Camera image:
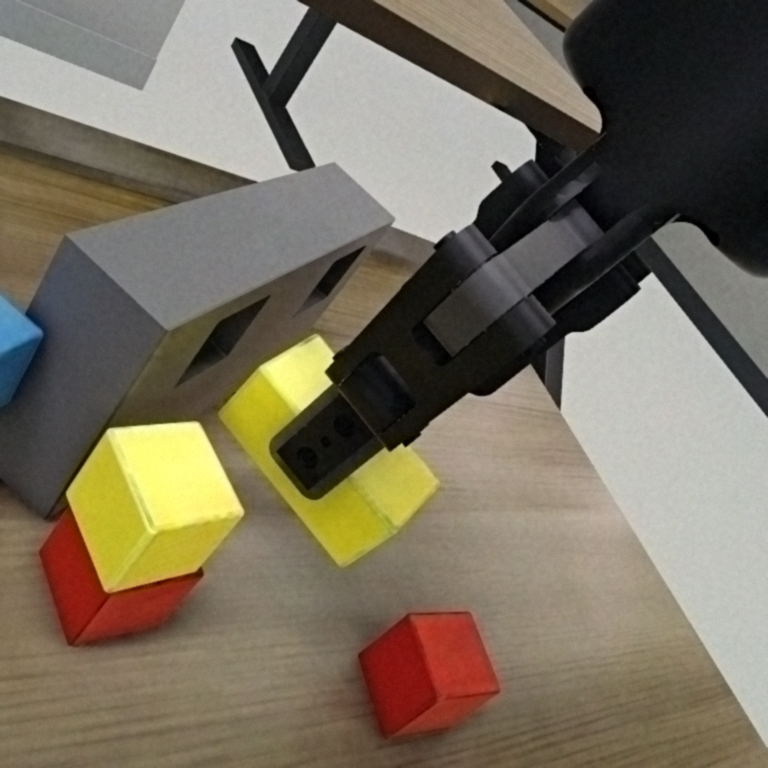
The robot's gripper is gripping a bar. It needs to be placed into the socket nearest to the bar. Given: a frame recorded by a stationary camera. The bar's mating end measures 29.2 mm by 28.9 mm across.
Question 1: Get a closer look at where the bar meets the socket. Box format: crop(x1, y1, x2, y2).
crop(70, 220, 480, 630)
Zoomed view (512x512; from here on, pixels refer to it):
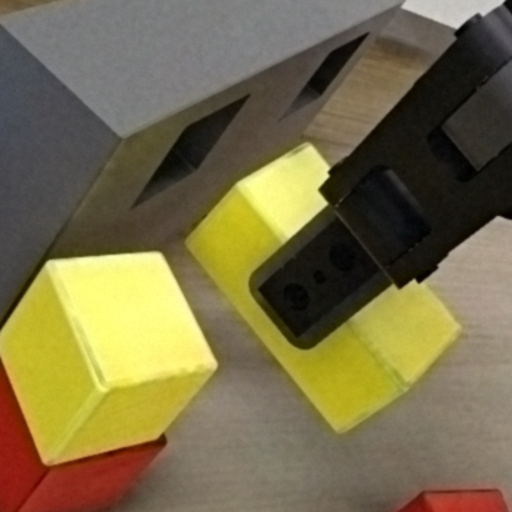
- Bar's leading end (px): (246, 190)
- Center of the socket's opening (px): (191, 150)
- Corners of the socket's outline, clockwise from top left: (185, 126), (252, 92), (195, 170), (127, 211)
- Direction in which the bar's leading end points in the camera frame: [-0.64, -0.77, 0.04]
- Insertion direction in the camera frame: [-0.73, -0.68, 0.04]
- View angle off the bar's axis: 81.7°
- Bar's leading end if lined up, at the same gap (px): (238, 195)
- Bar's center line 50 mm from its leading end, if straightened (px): (393, 328)
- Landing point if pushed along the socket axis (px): (199, 146)
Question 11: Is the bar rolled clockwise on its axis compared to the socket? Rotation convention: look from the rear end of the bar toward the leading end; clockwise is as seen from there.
No
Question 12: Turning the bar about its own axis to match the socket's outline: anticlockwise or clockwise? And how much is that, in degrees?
Clockwise, 9.3°
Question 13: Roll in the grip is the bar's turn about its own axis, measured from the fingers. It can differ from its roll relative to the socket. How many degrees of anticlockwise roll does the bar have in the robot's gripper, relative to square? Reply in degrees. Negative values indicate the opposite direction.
11.6
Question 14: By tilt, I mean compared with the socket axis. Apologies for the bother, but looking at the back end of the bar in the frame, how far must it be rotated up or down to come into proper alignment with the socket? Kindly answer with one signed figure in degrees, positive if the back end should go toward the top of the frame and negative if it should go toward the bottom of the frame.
+7.4°
